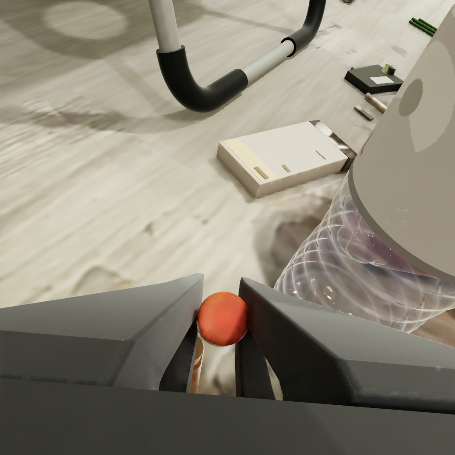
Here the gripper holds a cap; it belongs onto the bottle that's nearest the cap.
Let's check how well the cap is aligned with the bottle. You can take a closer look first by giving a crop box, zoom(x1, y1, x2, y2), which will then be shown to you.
zoom(110, 260, 290, 440)
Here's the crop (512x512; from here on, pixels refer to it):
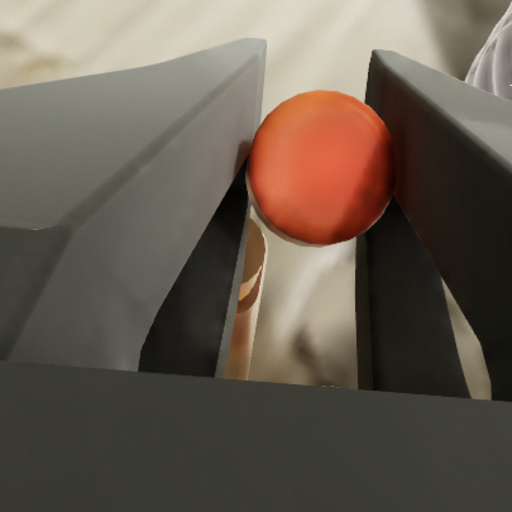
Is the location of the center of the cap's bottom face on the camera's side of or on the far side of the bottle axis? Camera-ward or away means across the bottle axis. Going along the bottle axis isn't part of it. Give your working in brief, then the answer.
Leading end at (314, 174), bottle at (228, 248)
Gap along the axis ≈ 35.4 mm
Pushed straight on, it lands at (268, 277)
Its miss has a component of 13.3 px towards the camera
Scale that way ≈ 8.35 px/mm
Offset = 13.3 / 8.35 = 1.6 mm
Answer: camera's side
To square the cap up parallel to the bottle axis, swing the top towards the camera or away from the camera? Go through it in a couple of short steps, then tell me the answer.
If it were straight, the cap would be seen about 22° from end-on
It's seen about 5° from end-on
Its top leans 22 - 5 = 17° towards the camera, so its leading end points away from the camera
Answer: away
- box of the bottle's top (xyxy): [190, 211, 265, 287]
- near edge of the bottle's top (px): (214, 285)
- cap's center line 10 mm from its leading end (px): (321, 166)
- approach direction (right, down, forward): [-0.17, 0.59, 0.79]
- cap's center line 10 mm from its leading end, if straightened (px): (332, 131)
